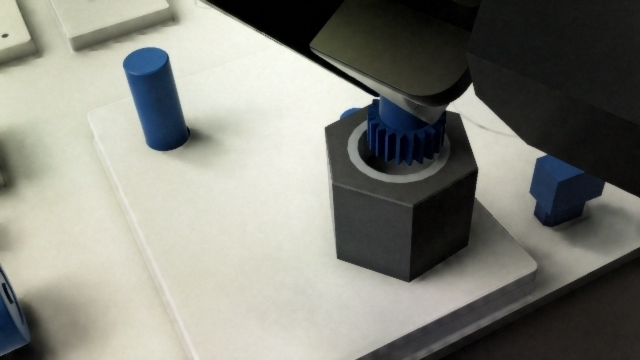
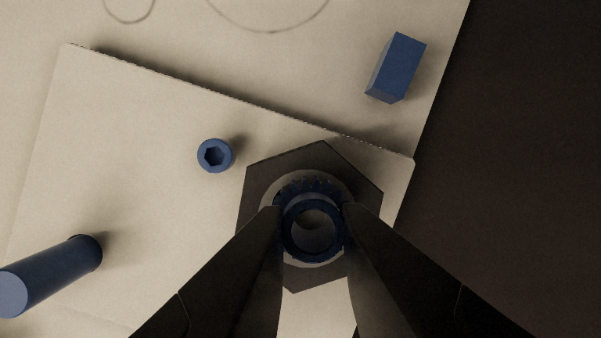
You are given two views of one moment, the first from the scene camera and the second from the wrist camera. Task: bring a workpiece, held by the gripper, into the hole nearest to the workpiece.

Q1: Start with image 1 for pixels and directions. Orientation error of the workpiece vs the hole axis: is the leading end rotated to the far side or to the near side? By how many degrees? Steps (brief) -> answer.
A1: If it were straight, the workpiece would be seen about 47° from end-on
It's seen about 47° from end-on
Its rear end leans 47 - 47 = 0°
So: 0 degrees
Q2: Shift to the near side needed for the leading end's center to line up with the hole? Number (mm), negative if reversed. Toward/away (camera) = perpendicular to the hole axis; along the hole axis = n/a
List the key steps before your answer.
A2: Image 1: leading end at (405, 139), hole at (398, 146)
Image 2: leading end at (310, 213), hole at (307, 219)
Let g be the gap along the axis, d the offset away from image 1's camera, and s the offset to the right in image 1
s ≈ 1.9 mm
In image 1 it looks 2.1 mm out along the axis: 0.73 g + 0.68 d = 2.1
In image 2 it looks -1.8 mm out along the axis: 0.23 g - 0.8 d - 0.56 s = -1.8
Solving: g = 1.6 mm, d = 1.4 mm
So: 1.4
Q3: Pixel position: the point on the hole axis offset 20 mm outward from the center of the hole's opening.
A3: (400, 93)
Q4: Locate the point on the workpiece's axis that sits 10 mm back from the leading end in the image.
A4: (406, 113)
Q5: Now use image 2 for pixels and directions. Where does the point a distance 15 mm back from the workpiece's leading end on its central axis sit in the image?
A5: (312, 225)
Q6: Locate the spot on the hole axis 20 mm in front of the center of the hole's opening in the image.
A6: (309, 238)
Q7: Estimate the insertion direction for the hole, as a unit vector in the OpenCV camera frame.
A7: [0.01, -0.08, 1.00]
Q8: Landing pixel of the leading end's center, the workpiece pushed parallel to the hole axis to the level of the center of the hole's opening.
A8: (310, 211)
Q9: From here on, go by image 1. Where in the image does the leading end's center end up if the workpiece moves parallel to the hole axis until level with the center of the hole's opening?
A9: (405, 143)
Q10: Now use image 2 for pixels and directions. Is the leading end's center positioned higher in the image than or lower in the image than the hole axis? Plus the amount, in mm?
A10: 2.3 mm higher
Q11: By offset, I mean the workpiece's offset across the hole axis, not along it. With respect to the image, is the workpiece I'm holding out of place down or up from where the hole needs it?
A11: up
